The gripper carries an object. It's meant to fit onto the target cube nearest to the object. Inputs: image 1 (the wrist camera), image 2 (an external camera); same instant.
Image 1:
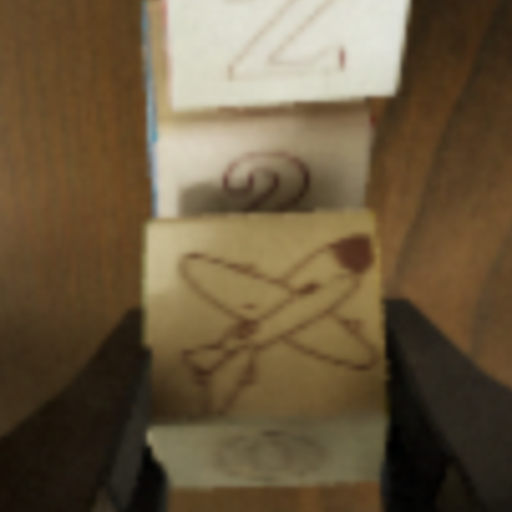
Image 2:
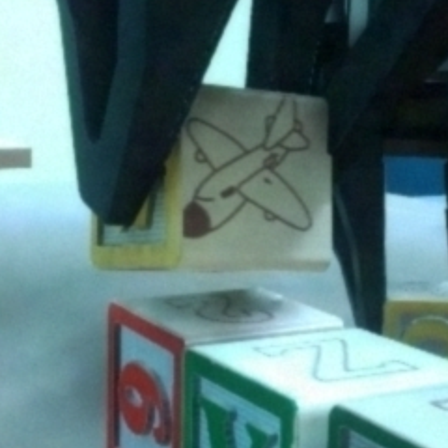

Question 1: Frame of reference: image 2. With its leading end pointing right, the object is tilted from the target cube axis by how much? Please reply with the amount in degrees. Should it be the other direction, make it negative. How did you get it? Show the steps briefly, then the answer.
Leading end at [207, 271]
20 mm back along its center line: [208, 156]
If it were straight, that would be at [208, 155]
The difference has a component of 0.8 px left
At about 5.81 px/mm, that's 0.8 / 5.81 = 0.1 mm
Its tail end leans asin(0.1 / 20) = 0° that way
So: 0
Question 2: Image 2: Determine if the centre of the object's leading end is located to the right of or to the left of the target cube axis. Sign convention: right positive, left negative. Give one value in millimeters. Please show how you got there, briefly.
Leading end at [207, 271], target cube at [223, 307]
Gap along the axis ≈ 5.2 mm
Pushed straight on, it lands at [206, 300]
Its miss has a component of 16.6 px left
Scale that way ≈ 5.87 px/mm
Offset = 16.6 / 5.87 = 2.8 mm
So: -2.8
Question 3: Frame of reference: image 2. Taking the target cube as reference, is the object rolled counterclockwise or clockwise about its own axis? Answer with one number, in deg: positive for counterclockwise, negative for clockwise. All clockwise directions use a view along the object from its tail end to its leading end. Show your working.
Across its leading end, its midline runs from [130, 269] to [278, 272]
Matched to the target cube, that would run from [126, 269] to [282, 272]
So it's rolled about 5° counterclockwise
So: 5
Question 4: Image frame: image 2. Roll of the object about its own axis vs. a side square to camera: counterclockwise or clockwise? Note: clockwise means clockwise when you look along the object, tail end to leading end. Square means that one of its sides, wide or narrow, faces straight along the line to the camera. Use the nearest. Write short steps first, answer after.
Across its leading end, its midline runs from [130, 269] to [278, 272]
Square to the camera, that would run from [119, 269] to [295, 272]
So it's rolled about 33° counterclockwise
So: counterclockwise
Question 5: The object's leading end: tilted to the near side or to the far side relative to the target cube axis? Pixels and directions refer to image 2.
near side
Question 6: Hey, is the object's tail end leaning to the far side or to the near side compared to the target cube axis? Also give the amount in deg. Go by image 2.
far side, 12°
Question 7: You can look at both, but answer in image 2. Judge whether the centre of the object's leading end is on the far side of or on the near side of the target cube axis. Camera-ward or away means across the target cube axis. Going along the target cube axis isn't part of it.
far side
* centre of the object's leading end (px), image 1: [264, 258]
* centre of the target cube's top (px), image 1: [262, 203]
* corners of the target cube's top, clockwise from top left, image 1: [153, 140], [377, 127], [358, 256], [158, 270]
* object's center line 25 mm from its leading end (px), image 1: [268, 423]
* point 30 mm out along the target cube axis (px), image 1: [290, 382]
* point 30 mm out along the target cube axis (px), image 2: [226, 129]
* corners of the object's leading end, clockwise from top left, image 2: [89, 269], [177, 268], [331, 272], [230, 272]
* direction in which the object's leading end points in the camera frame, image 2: [-0.02, 1.00, -0.08]
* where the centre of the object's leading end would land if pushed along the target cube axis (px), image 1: [260, 230]
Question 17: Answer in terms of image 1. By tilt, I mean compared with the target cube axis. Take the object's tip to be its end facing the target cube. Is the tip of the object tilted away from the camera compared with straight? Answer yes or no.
no
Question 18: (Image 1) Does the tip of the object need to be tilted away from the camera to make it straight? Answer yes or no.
yes
